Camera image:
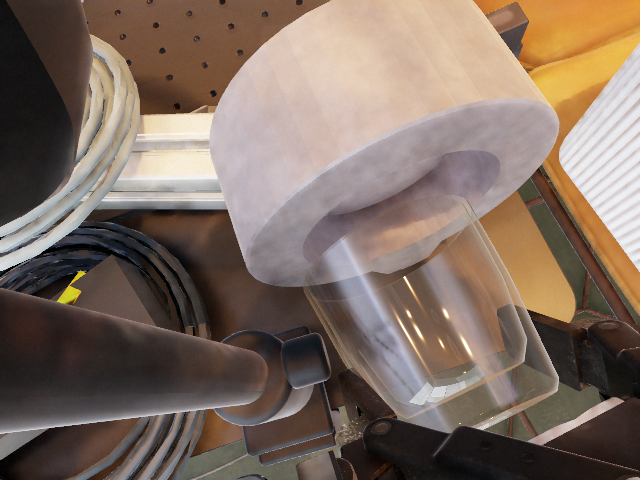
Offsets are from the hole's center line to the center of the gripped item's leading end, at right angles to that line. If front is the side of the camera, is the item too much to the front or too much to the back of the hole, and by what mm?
Too much to the back, 20.5 mm.

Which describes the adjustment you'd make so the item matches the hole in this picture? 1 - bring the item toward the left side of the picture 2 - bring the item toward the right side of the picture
2

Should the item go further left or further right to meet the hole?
right

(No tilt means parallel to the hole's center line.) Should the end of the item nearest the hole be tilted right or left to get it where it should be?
right

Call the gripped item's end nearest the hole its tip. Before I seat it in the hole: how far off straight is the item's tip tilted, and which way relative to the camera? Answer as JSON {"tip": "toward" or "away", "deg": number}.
{"tip": "away", "deg": 5}

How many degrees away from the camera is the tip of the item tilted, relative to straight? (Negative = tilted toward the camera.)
5°

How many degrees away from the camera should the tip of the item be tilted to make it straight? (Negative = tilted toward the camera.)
-5°
